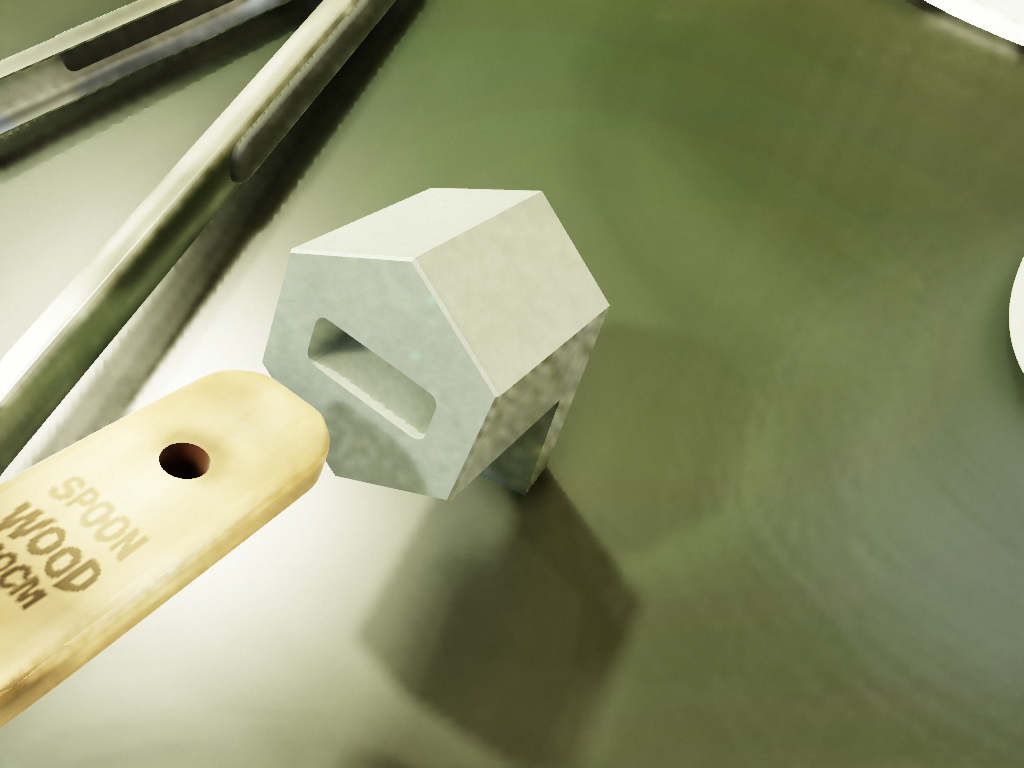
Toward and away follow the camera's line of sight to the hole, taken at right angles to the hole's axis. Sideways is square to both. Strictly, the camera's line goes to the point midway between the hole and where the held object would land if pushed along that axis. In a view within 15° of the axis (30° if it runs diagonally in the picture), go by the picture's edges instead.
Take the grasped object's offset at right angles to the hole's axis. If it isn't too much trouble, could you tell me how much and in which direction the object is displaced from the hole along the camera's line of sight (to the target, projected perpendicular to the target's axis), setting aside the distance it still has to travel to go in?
3.4 mm away from the camera

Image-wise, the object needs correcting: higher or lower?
Lower

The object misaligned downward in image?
No
